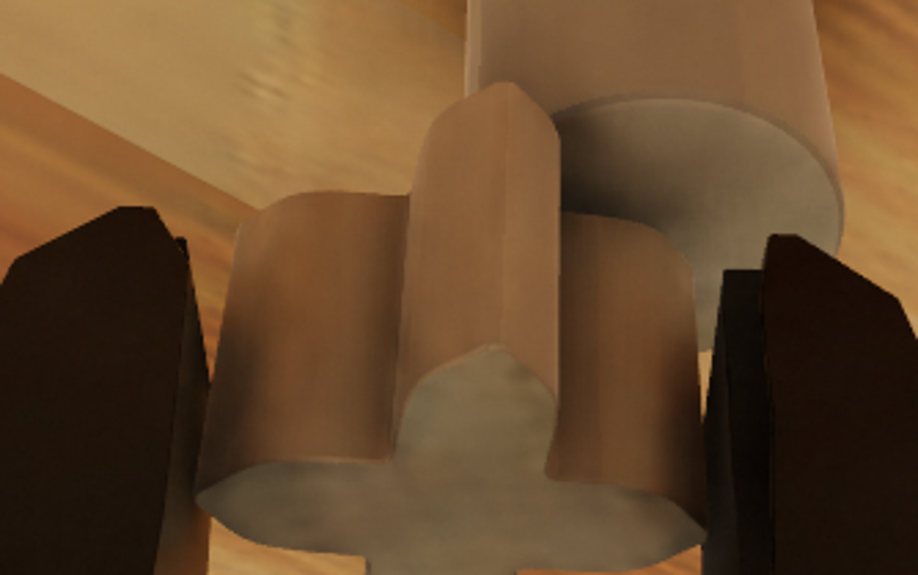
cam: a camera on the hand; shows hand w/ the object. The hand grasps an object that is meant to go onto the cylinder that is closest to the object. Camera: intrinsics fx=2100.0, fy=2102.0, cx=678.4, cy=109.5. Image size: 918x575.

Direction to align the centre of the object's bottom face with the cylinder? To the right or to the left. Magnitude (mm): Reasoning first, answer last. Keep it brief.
Leading end at (468, 248), cylinder at (655, 237)
Gap along the axis ≈ 2.2 mm
Pushed straight on, it lands at (469, 227)
Its miss has a component of 185.7 px to the left
Scale that way ≈ 13.44 px/mm
Offset = 185.7 / 13.44 = 13.8 mm
Answer: 13.8 mm right
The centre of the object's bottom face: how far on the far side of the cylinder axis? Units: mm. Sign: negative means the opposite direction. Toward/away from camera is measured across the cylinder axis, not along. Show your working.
Leading end at (468, 248), cylinder at (655, 237)
Gap along the axis ≈ 2.2 mm
Pushed straight on, it lands at (469, 227)
Its miss has a component of 15.5 px nearer to the camera
Scale that way ≈ 9.41 px/mm
Offset = 15.5 / 9.41 = 1.6 mm
Answer: -1.6
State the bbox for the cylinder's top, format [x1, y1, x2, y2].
[462, 94, 846, 365]
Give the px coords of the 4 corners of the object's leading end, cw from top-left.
(227, 225), (507, 70), (702, 270), (434, 402)
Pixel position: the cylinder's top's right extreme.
(847, 232)
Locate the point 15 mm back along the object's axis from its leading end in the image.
(460, 406)
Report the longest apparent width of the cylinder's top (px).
385
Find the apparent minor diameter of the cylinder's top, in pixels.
269
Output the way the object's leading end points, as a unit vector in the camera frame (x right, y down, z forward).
[-0.04, -0.67, 0.75]
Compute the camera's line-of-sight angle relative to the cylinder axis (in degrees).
46
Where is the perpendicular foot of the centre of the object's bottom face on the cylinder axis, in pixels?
(656, 258)
